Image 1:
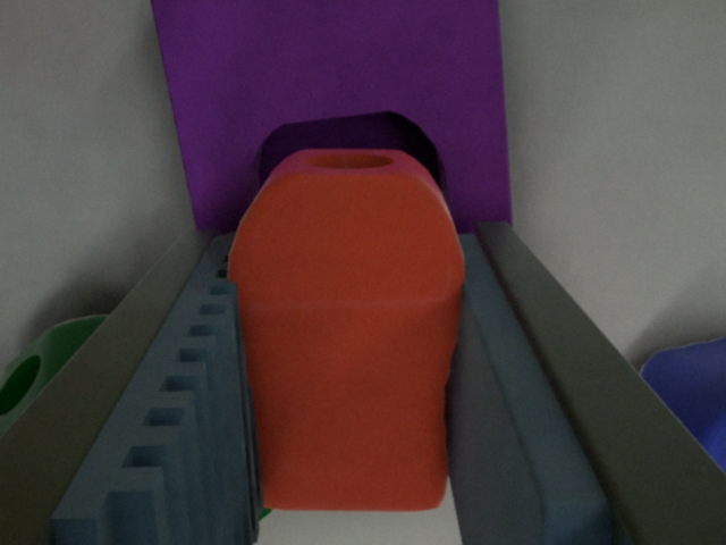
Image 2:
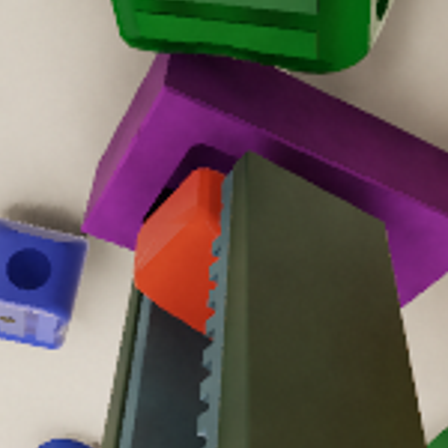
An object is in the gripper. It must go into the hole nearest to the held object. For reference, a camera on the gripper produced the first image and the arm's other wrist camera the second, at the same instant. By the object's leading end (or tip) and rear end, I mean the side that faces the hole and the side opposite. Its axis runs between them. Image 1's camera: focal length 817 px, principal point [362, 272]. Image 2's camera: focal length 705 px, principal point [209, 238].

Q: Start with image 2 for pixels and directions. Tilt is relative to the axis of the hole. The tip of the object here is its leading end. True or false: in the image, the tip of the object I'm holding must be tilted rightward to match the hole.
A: True
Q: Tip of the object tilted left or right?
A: Left
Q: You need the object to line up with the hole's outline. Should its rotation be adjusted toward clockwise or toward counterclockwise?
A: It should be adjusted toward counterclockwise.
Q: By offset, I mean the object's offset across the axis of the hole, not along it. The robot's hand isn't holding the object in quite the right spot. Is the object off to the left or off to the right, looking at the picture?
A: It's off to the left.
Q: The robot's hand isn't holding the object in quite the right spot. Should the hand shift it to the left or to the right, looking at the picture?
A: It should shift it to the right.
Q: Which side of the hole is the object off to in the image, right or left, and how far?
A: Left, 0.8 mm
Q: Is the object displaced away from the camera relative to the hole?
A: No
